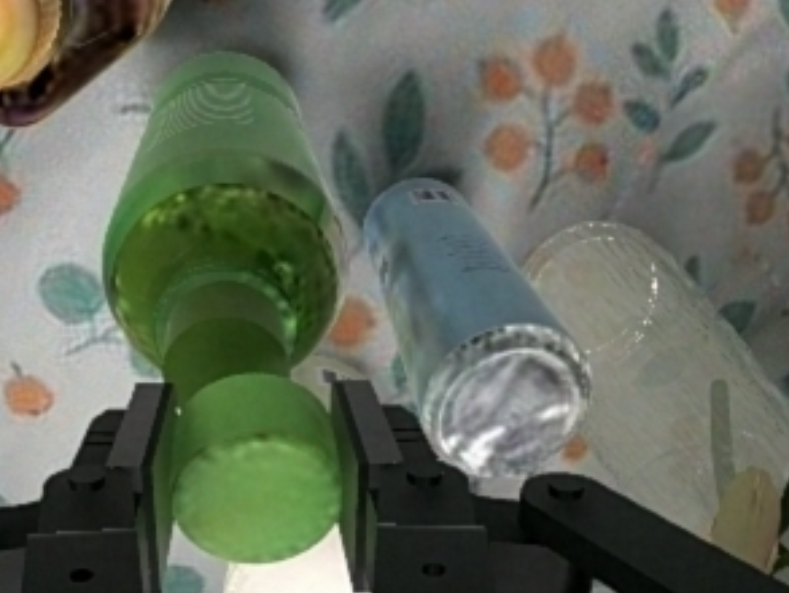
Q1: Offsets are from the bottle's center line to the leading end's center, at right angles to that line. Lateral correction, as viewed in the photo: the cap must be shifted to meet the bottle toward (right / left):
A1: Left
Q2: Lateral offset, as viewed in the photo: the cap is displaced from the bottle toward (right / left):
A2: Right
